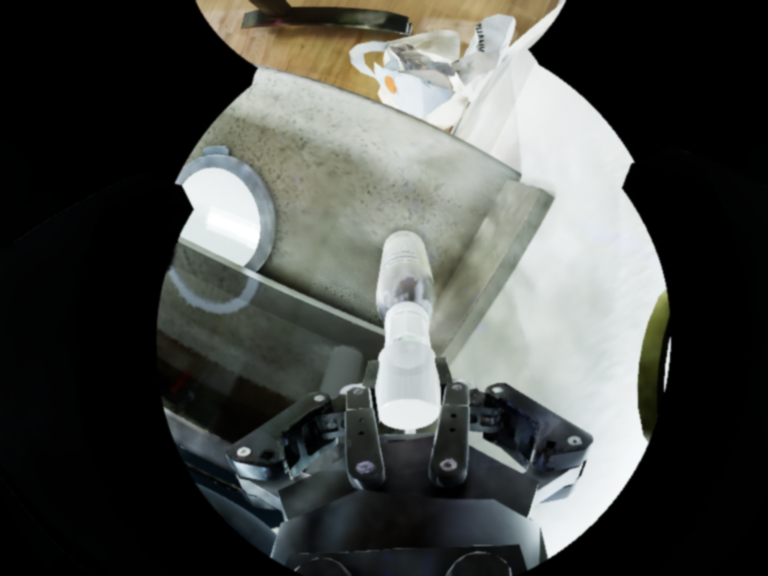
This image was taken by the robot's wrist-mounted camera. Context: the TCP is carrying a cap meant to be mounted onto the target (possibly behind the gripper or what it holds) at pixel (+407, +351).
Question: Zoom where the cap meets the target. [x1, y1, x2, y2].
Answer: [330, 280, 470, 420]
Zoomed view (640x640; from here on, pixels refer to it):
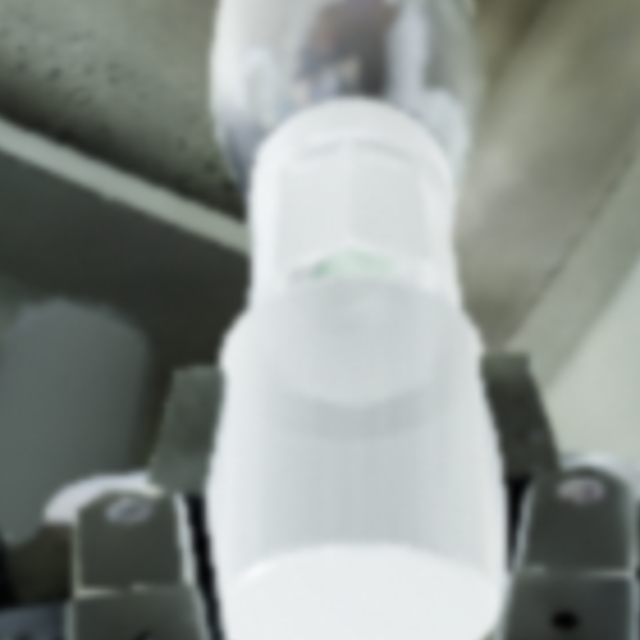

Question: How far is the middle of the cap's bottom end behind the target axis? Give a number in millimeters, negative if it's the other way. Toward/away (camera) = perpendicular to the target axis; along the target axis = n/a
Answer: +1.6

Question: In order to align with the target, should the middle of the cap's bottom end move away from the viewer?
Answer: no

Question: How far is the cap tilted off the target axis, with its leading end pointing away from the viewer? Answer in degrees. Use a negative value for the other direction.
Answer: -10

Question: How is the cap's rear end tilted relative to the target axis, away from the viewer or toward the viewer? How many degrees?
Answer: away, 10 deg
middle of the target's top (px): (354, 327)
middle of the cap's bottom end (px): (352, 366)
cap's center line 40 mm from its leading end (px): (359, 615)
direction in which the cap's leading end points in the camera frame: [0.03, -0.57, 0.82]
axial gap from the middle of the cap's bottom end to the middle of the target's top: 6.6 mm
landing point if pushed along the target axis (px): (351, 337)
